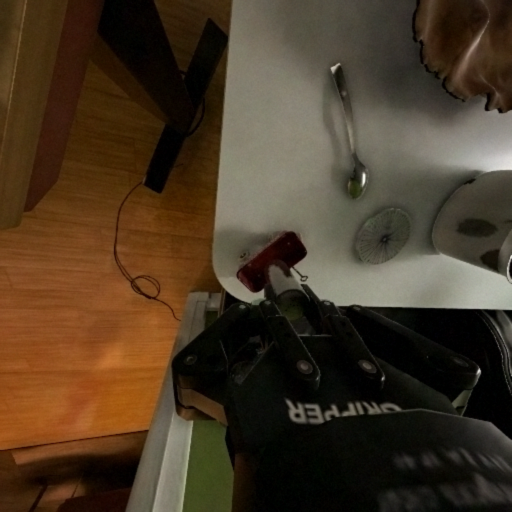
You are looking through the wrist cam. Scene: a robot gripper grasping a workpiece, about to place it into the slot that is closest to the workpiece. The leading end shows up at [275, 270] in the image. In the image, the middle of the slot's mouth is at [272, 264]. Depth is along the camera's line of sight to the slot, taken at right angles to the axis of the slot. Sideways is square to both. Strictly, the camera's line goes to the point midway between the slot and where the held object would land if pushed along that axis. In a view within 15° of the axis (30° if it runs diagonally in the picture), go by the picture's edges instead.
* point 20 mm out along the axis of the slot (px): [276, 271]

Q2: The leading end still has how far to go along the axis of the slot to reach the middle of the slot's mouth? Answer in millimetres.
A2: Can't tell exactly from this far: probably 0 to 24 mm. A closer look would help.
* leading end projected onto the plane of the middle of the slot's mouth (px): [272, 264]

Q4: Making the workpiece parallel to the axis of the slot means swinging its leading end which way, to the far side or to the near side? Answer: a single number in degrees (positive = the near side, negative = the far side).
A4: 11

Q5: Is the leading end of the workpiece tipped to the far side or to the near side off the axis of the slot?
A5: far side
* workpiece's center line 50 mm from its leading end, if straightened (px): [289, 294]

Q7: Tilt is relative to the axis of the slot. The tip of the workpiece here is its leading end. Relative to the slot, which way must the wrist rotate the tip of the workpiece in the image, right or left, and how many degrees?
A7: Left, 2 degrees
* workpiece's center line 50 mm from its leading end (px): [284, 288]
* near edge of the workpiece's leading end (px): [270, 260]
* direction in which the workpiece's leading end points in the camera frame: [-0.05, -0.28, 0.96]
